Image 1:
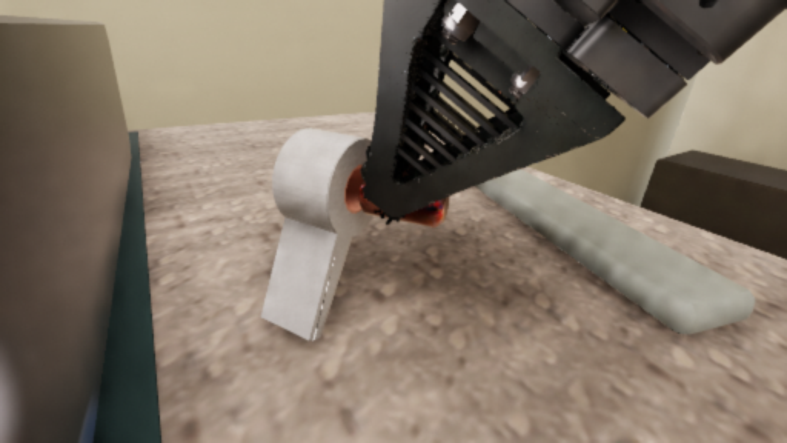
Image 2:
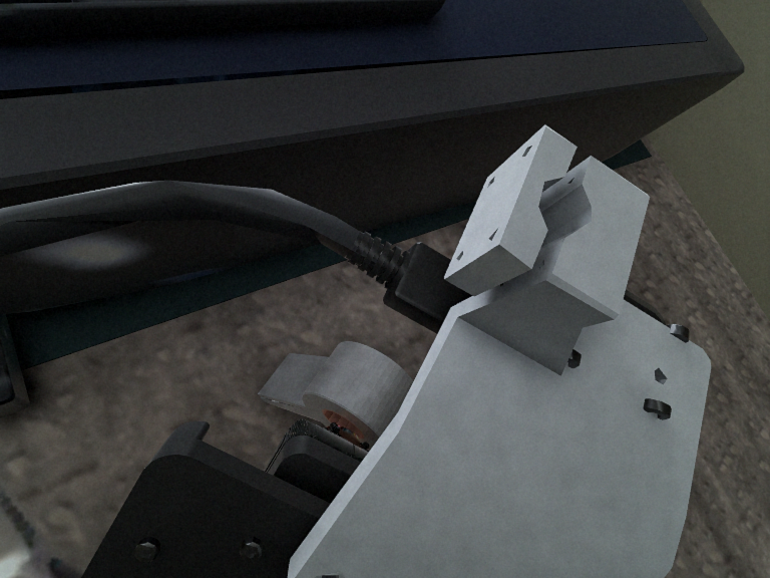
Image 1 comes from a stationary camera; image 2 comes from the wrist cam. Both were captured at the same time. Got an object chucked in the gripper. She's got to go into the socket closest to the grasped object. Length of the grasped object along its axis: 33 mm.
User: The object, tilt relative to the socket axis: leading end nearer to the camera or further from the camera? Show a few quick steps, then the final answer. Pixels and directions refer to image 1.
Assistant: If it were straight, the object would be seen about 60° from end-on
It's seen about 68° from end-on
Its rear end leans 68 - 60 = 8° further from the camera, so its leading end points nearer to the camera
Answer: nearer
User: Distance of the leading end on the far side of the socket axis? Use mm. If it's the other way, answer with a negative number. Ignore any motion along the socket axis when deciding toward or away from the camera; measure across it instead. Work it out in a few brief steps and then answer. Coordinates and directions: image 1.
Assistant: Image 1: leading end at [364, 193], socket at [359, 189]
Image 2: leading end at [345, 430], socket at [342, 424]
Let g be the gap along the axis, d the offset away from image 1's camera, and s the offset downward in image 1
s ≈ 1.1 mm
In image 1 it looks 2.6 mm out along the axis: 0.86 g + 0.52 d = 2.6
In image 2 it looks 2.2 mm across the axis (right is positive): 0.81 d - 0.59 s = 2.2
Solving: g = 0.9 mm, d = 3.5 mm
Answer: 3.5
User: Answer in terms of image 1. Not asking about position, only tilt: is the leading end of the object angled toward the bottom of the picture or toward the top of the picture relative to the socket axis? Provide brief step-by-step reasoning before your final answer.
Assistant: Leading end at [364, 193]
30 mm back along its center line: [438, 208]
If it were straight, that would be at [434, 211]
The difference has a component of 4.0 px toward the top of the picture
At about 2.72 px/mm, that's 4.0 / 2.72 = 1.5 mm
Its rear end leans asin(1.5 / 30) = 3° that way, so its leading end points toward the bottom of the picture
Answer: down
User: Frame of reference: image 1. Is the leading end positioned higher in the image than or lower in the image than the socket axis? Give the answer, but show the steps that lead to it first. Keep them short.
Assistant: Leading end at [364, 193], socket at [359, 189]
Gap along the axis ≈ 0.9 mm
Pushed straight in, it lands at [362, 193]
Its miss has a component of 2.7 px toward the bottom of the picture
Scale that way ≈ 2.55 px/mm
Offset = 2.7 / 2.55 = 1.1 mm
Answer: lower
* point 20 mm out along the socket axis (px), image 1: [404, 200]
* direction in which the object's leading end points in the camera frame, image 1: [-0.93, -0.20, 0.29]
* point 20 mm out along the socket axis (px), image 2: [313, 470]
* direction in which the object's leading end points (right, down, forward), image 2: [0.38, -0.79, 0.48]
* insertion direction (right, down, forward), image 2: [0.50, -0.71, 0.51]
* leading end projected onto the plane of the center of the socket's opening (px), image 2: [346, 428]
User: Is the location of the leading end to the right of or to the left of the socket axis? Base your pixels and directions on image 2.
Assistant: right
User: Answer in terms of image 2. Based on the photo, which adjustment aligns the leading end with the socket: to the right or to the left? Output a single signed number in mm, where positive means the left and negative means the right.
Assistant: 2.2
